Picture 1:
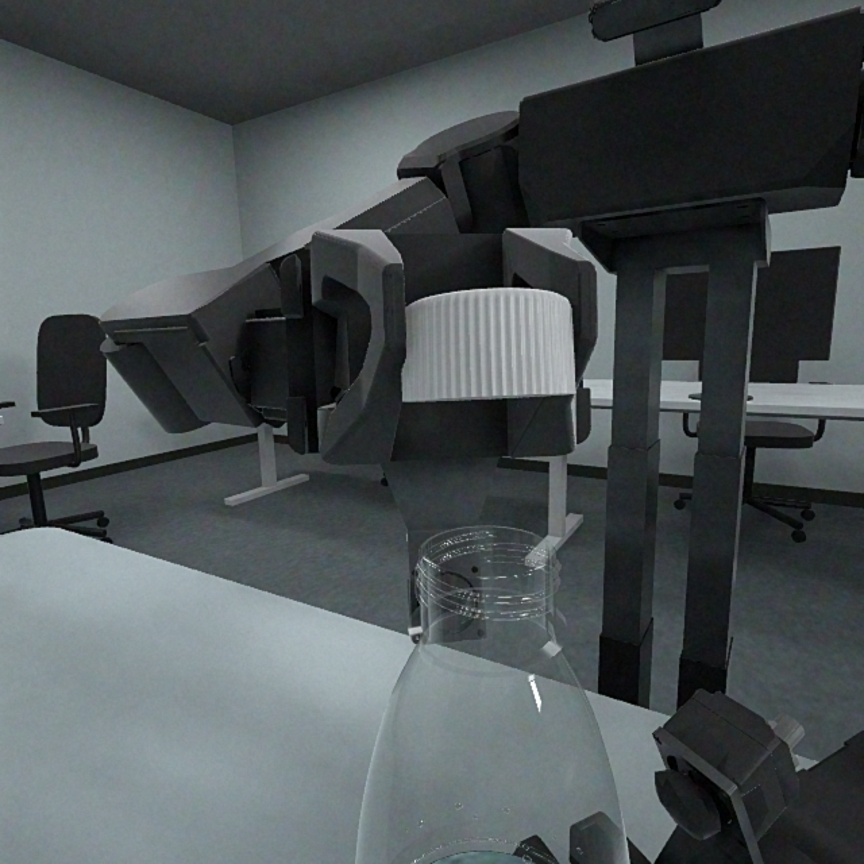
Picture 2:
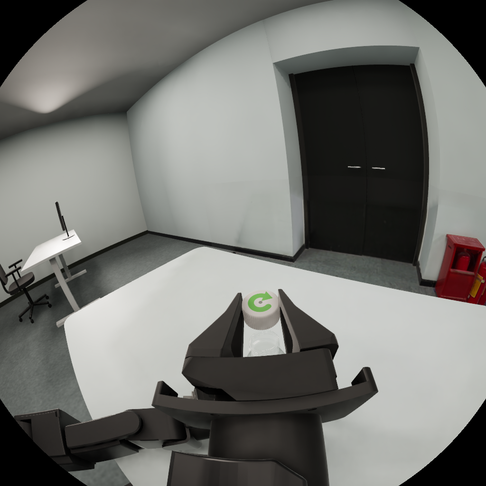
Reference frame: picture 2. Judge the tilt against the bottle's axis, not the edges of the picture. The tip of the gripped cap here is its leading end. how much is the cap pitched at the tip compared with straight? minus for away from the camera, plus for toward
-8°
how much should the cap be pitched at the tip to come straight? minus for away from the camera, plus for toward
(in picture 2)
+8°
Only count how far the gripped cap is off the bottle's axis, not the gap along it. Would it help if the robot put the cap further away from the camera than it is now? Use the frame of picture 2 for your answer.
No
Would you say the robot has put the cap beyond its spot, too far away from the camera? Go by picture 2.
Yes
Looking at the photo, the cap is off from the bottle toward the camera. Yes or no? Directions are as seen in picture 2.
No
